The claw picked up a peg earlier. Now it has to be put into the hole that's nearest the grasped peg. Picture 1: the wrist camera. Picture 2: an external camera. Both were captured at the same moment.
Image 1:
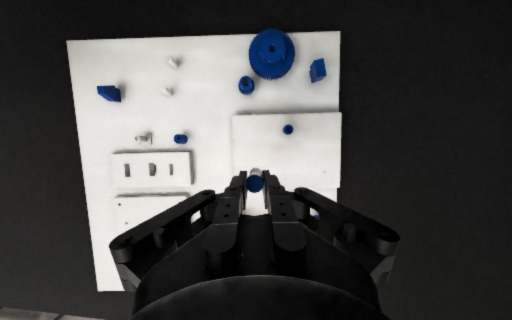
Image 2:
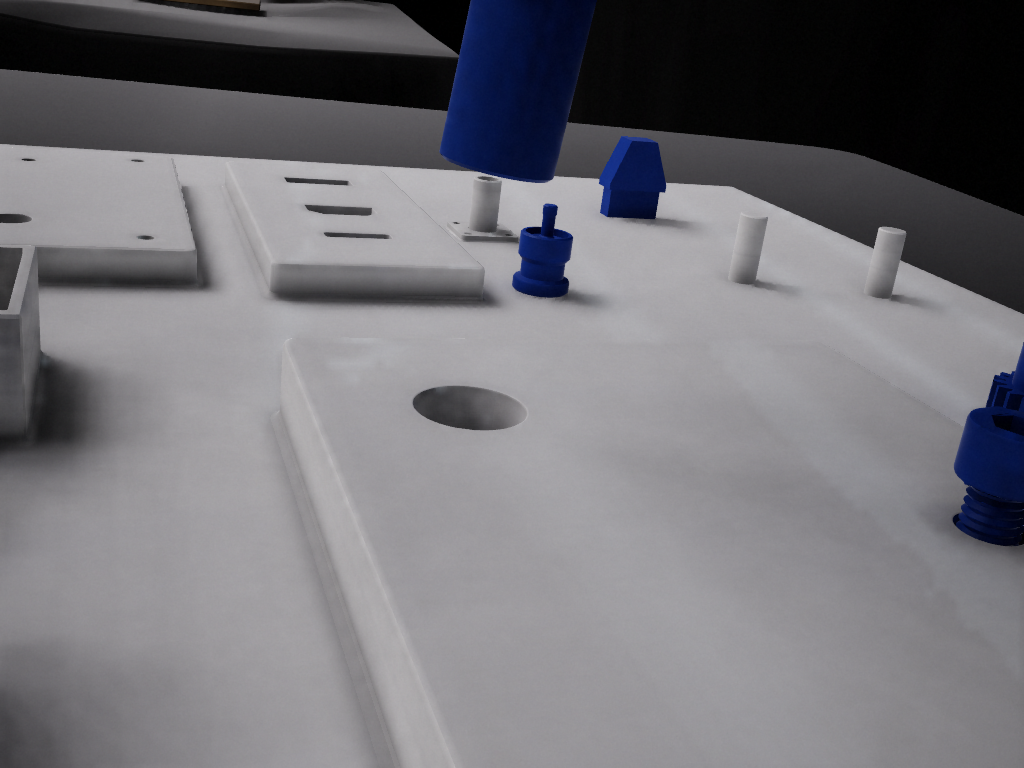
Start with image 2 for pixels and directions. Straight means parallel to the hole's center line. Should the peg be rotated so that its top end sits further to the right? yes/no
no
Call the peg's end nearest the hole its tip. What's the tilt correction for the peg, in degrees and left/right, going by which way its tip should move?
6.4° right
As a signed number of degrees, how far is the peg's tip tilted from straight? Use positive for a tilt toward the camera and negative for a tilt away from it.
+1.7°
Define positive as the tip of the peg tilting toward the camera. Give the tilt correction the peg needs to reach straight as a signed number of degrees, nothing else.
-1.7
